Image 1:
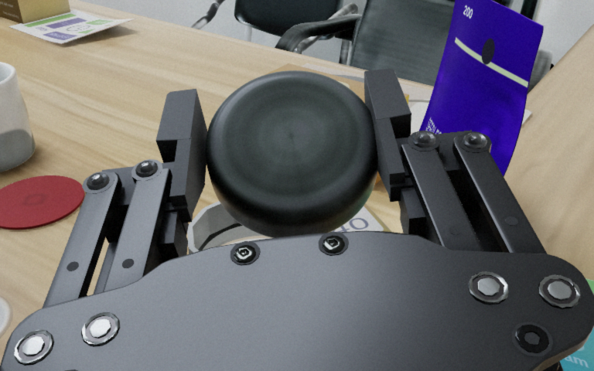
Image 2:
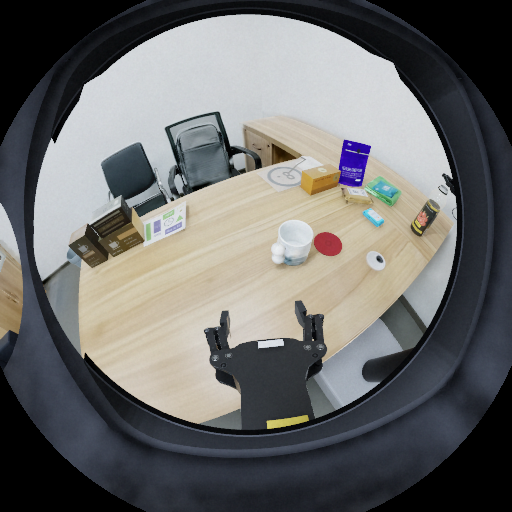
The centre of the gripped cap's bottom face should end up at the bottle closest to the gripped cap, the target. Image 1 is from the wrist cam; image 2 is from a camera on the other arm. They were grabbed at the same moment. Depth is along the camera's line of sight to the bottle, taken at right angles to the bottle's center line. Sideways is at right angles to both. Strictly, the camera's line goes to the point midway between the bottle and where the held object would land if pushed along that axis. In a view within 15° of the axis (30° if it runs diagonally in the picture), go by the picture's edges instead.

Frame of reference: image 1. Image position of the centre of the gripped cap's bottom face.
(293, 162)

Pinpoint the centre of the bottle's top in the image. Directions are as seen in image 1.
(254, 229)

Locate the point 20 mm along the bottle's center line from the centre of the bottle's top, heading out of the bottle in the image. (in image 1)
(251, 163)

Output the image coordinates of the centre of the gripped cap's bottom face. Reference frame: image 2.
(445, 181)

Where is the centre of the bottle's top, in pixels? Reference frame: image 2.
(444, 187)

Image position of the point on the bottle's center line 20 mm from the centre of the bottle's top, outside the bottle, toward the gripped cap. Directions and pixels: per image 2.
(447, 183)

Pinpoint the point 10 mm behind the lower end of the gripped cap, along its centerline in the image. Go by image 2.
(447, 180)

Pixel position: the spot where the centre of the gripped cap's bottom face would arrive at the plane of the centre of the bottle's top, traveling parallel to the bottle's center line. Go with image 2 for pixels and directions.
(443, 185)

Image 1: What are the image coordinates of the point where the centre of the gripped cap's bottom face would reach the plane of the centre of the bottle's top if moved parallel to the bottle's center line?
(293, 224)

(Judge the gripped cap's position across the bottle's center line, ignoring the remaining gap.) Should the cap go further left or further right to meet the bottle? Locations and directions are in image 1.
left

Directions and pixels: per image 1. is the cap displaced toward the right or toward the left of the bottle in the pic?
toward the right

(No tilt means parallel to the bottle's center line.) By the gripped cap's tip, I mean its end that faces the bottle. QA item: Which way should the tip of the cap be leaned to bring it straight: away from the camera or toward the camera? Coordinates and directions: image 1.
The tip should be leaned 32° toward the camera.

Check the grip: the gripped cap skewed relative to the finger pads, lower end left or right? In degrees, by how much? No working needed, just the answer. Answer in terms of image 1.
1° left

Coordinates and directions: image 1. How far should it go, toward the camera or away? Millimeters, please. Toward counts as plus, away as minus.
+1.7 mm

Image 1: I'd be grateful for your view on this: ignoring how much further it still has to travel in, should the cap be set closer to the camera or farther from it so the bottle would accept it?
closer
